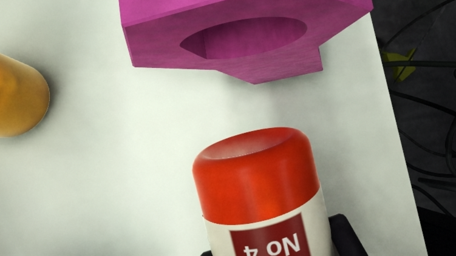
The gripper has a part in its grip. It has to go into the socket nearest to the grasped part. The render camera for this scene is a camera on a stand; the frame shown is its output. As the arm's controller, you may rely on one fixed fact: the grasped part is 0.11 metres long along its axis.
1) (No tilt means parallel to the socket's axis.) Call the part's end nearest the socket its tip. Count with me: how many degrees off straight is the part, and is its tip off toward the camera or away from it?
13 degrees, toward the camera.
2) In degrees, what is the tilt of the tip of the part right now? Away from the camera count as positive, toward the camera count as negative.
-13°
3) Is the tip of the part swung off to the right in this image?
No.
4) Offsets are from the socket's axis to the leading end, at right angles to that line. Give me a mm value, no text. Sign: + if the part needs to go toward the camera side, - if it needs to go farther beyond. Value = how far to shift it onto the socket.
-2.5
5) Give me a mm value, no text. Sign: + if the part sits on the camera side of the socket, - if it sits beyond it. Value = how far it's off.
2.5
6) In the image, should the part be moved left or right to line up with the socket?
Right
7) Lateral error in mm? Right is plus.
-3.5 mm
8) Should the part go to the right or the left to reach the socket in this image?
The right
